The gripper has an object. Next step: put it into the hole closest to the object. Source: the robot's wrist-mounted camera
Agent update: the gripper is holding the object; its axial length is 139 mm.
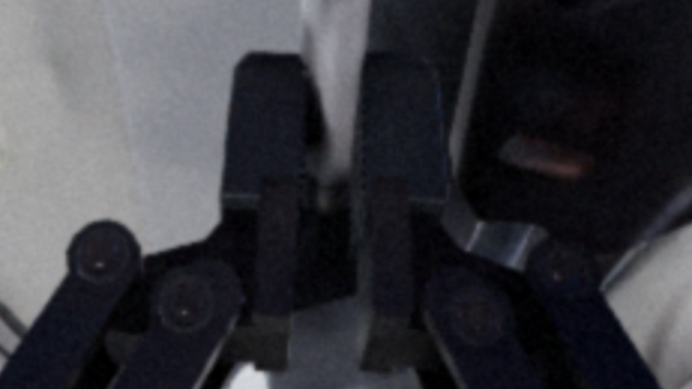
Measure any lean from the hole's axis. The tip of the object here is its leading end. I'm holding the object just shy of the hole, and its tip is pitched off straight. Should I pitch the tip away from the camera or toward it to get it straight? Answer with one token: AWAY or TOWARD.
AWAY

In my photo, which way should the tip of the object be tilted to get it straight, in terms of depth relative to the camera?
Away from the camera

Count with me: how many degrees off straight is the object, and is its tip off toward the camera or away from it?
8 degrees, toward the camera.

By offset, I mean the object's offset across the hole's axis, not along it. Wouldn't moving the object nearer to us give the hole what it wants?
Yes

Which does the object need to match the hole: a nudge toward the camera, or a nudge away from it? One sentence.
It needs a nudge toward the camera.

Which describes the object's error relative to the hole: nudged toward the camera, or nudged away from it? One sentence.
It's nudged away from the camera.

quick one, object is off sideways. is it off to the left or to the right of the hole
to the left
